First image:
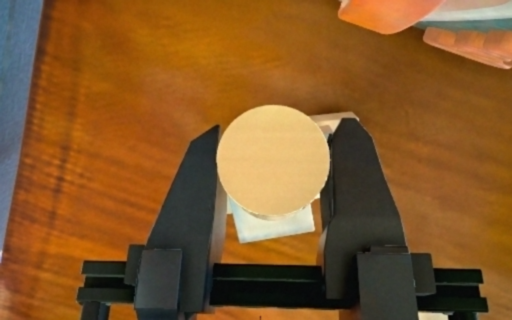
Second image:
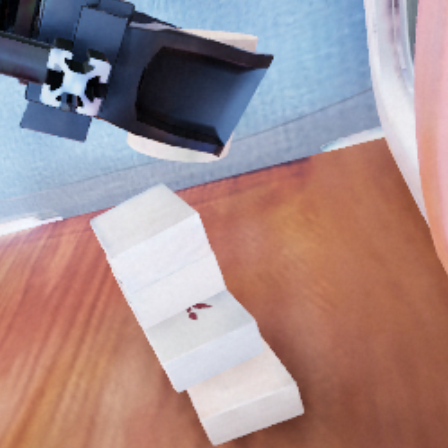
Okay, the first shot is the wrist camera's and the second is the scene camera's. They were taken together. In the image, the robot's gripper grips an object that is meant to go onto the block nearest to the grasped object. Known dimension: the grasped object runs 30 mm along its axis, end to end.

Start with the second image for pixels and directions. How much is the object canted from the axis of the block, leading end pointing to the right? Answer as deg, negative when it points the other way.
-29.2

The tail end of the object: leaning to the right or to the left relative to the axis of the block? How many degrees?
29.2 degrees right

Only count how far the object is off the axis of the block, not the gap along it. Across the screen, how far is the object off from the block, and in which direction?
18.6 mm to the right

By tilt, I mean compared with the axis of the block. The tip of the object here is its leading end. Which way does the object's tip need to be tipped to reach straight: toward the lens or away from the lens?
Away from the lens, by 1.8°.

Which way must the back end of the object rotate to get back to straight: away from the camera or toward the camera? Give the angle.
Toward the camera, 1.8°
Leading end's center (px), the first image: [272, 176]
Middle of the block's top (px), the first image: [270, 204]
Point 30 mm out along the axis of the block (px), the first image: [271, 244]
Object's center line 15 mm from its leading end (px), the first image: [272, 168]
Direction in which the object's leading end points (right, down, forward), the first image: [0.04, 0.19, 0.98]
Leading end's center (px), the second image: [176, 145]
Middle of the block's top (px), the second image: [138, 217]
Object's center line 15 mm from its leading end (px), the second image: [186, 92]
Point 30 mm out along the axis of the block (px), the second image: [102, 135]
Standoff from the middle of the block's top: 17.6 mm
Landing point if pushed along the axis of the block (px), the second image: [193, 194]
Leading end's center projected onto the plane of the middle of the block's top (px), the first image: [272, 159]

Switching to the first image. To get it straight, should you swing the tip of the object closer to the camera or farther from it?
closer

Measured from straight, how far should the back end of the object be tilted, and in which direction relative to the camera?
29.3°, away from the camera
